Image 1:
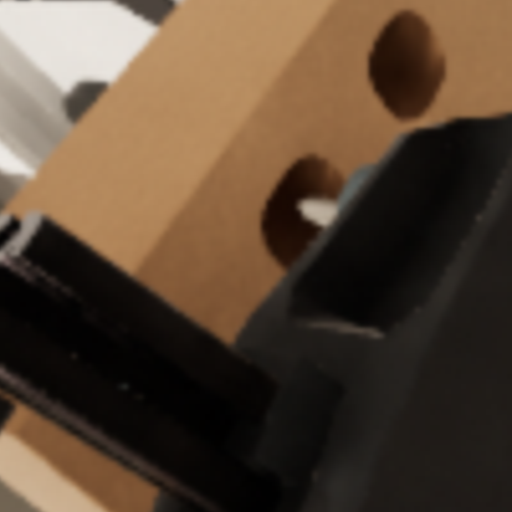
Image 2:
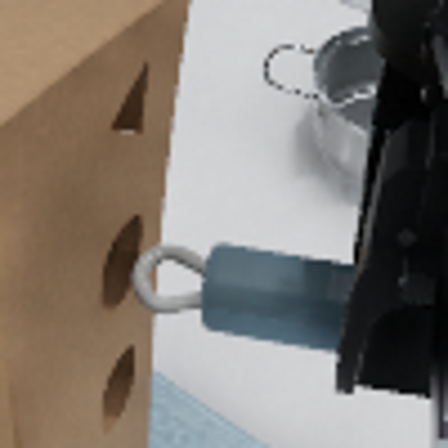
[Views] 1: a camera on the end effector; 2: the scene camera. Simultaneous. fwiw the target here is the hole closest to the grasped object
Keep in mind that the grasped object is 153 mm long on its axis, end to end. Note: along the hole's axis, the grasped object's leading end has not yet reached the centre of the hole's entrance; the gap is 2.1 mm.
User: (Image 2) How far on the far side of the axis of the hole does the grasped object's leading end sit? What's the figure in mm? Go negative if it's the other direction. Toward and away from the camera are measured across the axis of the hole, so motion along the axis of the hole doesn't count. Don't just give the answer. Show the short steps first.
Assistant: Image 2: leading end at [132, 270], hole at [121, 266]
Image 1: leading end at [320, 218], hole at [310, 217]
Let g be the gap along the axis, d the offset away from image 2's camera, and s the offset downward in image 2
s ≈ 0.2 mm
In image 2 it looks 2.0 mm out along the axis: 0.95 g + 0.31 d = 2.0
In image 1 it looks -0.1 mm across the axis (down is positive): -0.97 d - 0.24 s = -0.1
Solving: g = 2.1 mm, d = 0.1 mm
So: 0.1
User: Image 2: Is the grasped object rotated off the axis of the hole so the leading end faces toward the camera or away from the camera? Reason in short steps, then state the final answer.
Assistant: If it were straight, the grasped object would be seen about 73° from end-on
It's seen about 78° from end-on
Its rear end leans 78 - 73 = 5° away from the camera, so its leading end points toward the camera
So: Toward
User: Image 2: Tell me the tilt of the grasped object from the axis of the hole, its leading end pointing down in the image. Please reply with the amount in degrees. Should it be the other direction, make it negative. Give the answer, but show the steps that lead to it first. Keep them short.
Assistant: Leading end at [132, 270]
30 mm back along its center line: [311, 304]
If it were straight, that would be at [304, 328]
The difference has a component of 24.9 px up in the image
At about 6.21 px/mm, that's 24.9 / 6.21 = 4.0 mm
Its rear end leans asin(4.0 / 30) = 8° that way, so its leading end points down in the image
So: 8
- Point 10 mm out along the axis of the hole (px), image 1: [358, 222]
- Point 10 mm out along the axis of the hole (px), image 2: [176, 285]
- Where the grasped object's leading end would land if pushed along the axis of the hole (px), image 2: [121, 267]
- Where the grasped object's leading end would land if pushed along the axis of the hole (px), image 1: [311, 217]
